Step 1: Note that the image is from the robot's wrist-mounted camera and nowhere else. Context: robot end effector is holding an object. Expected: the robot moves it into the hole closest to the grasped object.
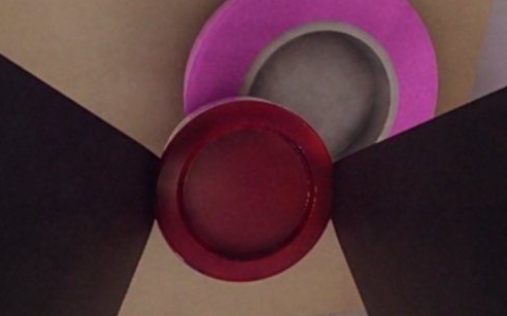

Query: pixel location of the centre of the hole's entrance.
(321, 108)
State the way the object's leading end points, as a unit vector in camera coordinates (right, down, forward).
[-0.16, -0.04, 0.99]
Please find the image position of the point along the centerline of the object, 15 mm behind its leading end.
(247, 190)
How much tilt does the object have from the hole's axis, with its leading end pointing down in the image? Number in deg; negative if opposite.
13
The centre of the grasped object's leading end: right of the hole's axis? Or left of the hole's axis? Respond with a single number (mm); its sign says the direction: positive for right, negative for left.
-26
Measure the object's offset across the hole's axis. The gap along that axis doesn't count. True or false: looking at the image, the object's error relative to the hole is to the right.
False
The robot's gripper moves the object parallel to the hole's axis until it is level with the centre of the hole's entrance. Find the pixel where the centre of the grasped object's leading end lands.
(237, 167)
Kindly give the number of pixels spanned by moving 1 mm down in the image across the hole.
3.2
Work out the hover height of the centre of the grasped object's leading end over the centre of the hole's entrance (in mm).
5 mm
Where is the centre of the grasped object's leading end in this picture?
(240, 175)
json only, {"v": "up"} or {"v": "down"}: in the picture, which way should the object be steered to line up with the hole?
{"v": "up"}
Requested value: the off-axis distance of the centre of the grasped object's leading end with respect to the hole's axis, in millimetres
31 mm
